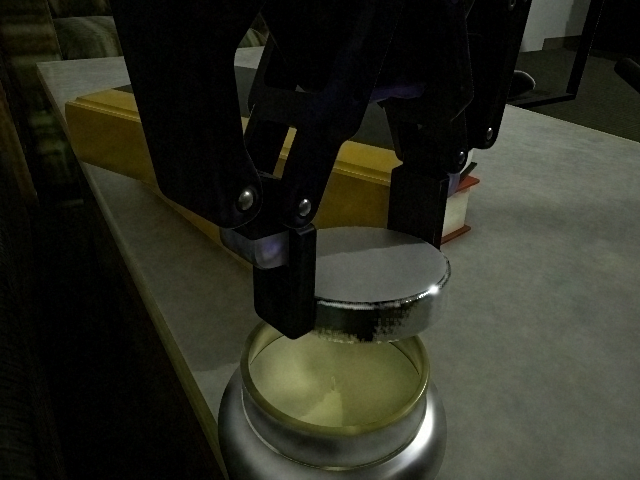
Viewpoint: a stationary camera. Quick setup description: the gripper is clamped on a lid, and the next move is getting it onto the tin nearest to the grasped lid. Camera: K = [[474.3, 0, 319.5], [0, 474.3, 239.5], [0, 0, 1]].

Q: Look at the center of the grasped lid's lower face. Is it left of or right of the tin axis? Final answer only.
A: Right
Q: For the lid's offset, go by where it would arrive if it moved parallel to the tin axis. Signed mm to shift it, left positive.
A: 6.3 mm
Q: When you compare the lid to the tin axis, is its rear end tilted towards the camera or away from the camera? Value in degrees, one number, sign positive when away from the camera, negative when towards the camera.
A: +7
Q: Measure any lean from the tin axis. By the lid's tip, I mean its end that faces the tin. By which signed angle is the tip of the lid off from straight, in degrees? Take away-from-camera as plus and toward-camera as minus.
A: -7°
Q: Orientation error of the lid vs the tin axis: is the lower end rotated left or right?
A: Right
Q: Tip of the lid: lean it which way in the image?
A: Left
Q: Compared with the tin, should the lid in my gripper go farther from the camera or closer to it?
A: It should go closer to the camera.
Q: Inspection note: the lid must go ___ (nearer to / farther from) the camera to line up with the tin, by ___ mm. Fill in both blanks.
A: Nearer to, 25.8 mm
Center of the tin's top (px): [334, 352]
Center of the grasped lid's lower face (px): [357, 292]
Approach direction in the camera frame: [-0.02, 0.86, 0.51]
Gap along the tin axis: 5.6 mm
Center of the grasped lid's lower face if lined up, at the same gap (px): [335, 339]
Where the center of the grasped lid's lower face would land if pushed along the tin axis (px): [356, 304]
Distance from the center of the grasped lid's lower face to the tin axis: 26.6 mm
